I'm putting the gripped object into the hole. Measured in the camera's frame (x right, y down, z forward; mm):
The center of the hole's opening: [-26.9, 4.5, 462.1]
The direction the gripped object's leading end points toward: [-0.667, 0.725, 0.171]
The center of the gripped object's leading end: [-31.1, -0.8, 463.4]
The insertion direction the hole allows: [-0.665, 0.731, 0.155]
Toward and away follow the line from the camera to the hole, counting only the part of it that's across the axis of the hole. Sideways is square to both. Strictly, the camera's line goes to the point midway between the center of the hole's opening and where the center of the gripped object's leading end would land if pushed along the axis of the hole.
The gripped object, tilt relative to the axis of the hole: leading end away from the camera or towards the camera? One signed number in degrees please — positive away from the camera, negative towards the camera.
1

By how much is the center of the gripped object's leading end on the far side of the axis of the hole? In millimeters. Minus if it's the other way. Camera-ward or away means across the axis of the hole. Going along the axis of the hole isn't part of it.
1.8

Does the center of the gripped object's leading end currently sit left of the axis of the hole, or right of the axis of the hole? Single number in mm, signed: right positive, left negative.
-6.6

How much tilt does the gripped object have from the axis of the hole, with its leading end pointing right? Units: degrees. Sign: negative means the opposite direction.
0
